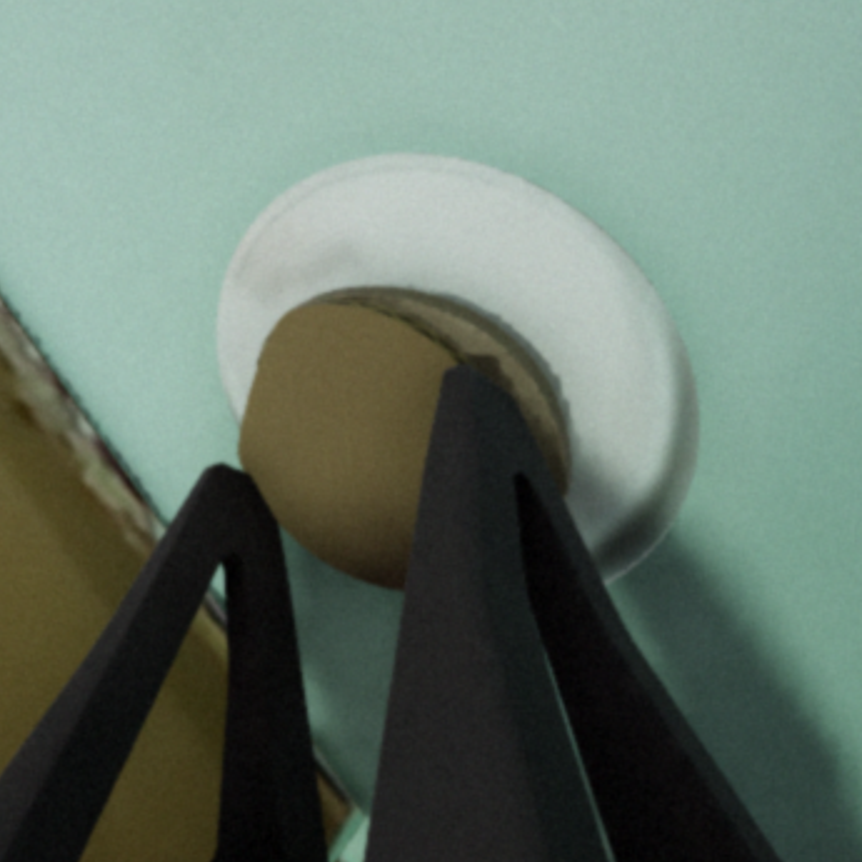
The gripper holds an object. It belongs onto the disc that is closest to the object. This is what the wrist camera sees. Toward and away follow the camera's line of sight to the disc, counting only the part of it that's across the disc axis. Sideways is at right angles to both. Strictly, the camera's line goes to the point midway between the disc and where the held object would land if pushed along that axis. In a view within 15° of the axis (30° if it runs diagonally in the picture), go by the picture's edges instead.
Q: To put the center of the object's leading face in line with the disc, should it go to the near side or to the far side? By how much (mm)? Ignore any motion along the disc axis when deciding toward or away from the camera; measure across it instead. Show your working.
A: Leading end at [365, 446], disc at [393, 443]
Gap along the axis ≈ 1.5 mm
Pushed straight on, it lands at [369, 442]
Its miss has a component of 15.1 px to the far side
Scale that way ≈ 4.55 px/mm
Offset = 15.1 / 4.55 = 3.3 mm
Final answer: 3.3 mm to the near side
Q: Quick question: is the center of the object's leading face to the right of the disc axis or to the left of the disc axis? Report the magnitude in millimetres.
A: 3.2 mm left
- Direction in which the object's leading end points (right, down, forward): [0.47, -0.34, 0.81]
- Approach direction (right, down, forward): [0.46, -0.33, 0.82]
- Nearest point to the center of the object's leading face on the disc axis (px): [389, 448]
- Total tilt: 1°
